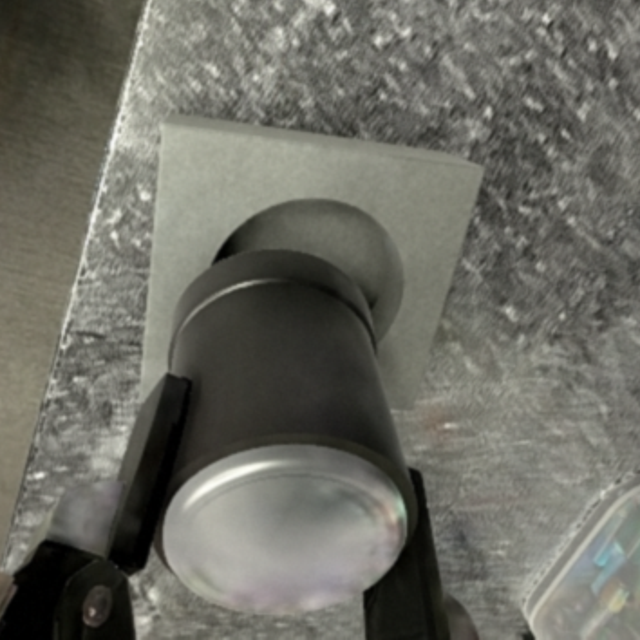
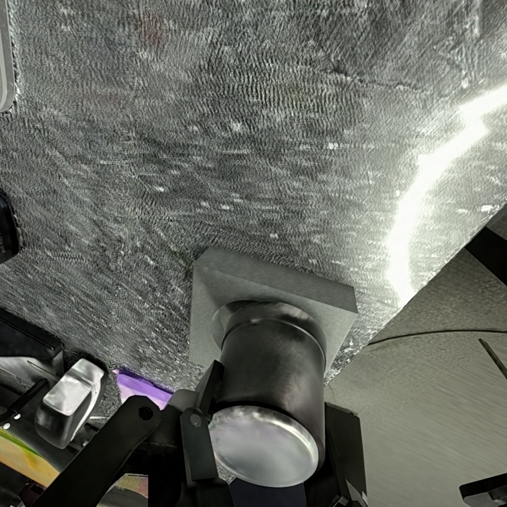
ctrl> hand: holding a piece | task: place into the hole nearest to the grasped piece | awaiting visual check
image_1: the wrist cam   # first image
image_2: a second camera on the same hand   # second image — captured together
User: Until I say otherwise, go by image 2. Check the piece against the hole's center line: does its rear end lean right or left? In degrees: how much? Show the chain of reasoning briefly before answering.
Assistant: Leading end at (273, 343)
50 mm back along its center line: (263, 408)
If it were straight, that would be at (257, 411)
The difference has a component of 5.4 px right
At about 1.83 px/mm, that's 5.4 / 1.83 = 3.0 mm
Its rear end leans asin(3.0 / 50) = 3° that way, so its leading end points left
=> right, 3°

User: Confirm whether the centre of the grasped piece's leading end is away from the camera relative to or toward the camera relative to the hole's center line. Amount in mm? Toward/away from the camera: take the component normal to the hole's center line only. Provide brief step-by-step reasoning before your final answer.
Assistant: Image 2: leading end at (273, 343), hole at (256, 339)
Image 1: leading end at (271, 336), hole at (307, 295)
Let g be the gap along the axis, d the offset away from image 2's camera, and s the offset to the right in image 2
s ≈ 13.3 mm
In image 2 it looks -1.5 mm out along the axis: 0.75 g + 0.66 d - 0.03 s = -1.5
In image 1 it looks 9.2 mm out along the axis: 0.52 g - 0.74 d - 0.43 s = 9.2
Solving: g = 10.1 mm, d = -13.1 mm
=> toward, 13.1 mm

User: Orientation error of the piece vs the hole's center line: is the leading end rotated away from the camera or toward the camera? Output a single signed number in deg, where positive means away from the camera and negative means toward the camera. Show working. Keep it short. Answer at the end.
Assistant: If it were straight, the piece would be seen about 49° from end-on
It's seen about 43° from end-on
Its rear end leans 49 - 43 = 6° toward the camera, so its leading end points away from the camera
=> +6

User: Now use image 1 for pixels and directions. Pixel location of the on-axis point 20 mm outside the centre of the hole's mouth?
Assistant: (318, 323)

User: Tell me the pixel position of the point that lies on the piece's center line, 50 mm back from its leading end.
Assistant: (281, 458)

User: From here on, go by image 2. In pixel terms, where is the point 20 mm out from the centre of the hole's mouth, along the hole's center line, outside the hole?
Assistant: (250, 359)

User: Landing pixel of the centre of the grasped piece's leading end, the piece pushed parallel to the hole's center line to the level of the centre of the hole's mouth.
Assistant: (276, 333)

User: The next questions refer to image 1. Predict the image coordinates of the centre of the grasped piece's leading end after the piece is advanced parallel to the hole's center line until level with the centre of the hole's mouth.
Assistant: (268, 321)

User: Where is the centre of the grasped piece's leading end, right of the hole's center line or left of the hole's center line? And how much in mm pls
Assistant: left, 17.6 mm

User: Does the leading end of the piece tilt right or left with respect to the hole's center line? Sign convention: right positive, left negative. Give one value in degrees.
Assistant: +5

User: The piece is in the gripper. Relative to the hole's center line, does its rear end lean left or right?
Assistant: left
